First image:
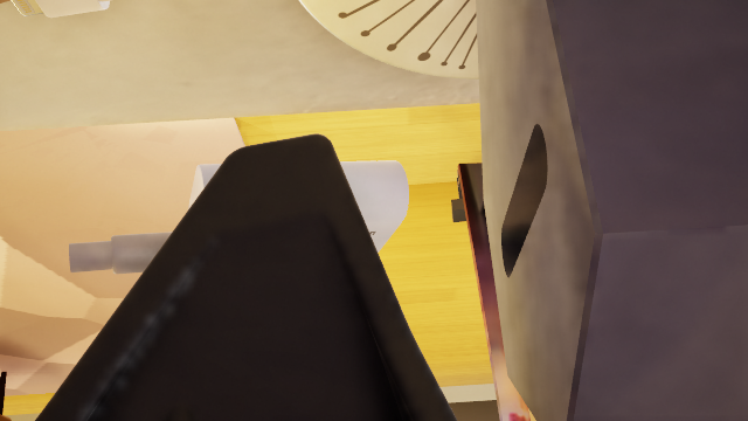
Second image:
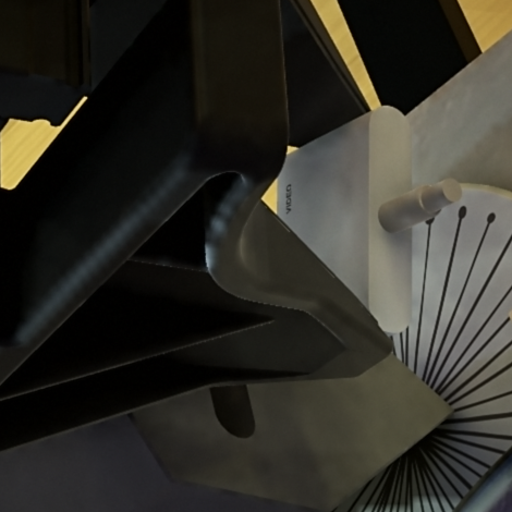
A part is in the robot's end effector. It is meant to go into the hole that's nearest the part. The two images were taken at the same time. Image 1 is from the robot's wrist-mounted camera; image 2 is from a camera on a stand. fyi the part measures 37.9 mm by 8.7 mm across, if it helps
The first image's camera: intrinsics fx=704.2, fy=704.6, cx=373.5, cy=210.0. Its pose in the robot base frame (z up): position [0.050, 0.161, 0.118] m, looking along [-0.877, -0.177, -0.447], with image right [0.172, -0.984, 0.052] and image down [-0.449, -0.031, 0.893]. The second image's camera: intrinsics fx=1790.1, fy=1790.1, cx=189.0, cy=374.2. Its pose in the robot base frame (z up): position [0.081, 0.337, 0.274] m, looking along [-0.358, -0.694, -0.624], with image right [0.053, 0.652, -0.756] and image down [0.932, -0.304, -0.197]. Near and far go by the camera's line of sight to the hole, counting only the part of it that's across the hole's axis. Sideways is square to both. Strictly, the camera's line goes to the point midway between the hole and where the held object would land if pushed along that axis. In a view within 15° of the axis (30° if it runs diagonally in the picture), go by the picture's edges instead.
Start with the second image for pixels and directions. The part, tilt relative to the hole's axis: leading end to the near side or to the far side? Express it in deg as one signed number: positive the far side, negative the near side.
20

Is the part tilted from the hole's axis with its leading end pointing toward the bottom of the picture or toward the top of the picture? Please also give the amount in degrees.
10° up

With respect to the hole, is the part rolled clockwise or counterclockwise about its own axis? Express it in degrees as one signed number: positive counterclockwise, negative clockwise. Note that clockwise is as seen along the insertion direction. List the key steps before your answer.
Across its leading end, its midline runs from [294, 365] to [297, 153]
Matched to the hole, that would run from [295, 365] to [297, 153]
So it's rolled about 0°
So: 0

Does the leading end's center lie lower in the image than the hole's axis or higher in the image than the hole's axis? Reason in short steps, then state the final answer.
Leading end at [296, 258], hole at [218, 343]
Gap along the axis ≈ 23.6 mm
Pushed straight in, it lands at [208, 327]
Its miss has a component of 19.0 px toward the top of the picture
Scale that way ≈ 5.61 px/mm
Offset = 19.0 / 5.61 = 3.4 mm
So: Higher

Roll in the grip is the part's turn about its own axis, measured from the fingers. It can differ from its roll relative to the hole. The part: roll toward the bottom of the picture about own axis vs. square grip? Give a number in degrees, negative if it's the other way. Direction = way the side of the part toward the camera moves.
0
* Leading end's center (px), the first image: [364, 238]
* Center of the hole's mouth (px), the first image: [520, 210]
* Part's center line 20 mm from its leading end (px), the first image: [232, 247]
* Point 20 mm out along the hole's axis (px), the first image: [386, 218]
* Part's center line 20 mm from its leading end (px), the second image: [367, 227]
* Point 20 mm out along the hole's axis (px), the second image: [293, 285]
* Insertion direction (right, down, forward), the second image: [-0.63, 0.48, 0.61]
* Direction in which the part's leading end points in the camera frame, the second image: [-0.53, 0.19, 0.83]
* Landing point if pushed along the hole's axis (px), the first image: [519, 229]

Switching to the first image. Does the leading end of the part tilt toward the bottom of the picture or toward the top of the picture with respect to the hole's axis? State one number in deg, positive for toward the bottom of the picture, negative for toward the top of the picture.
0
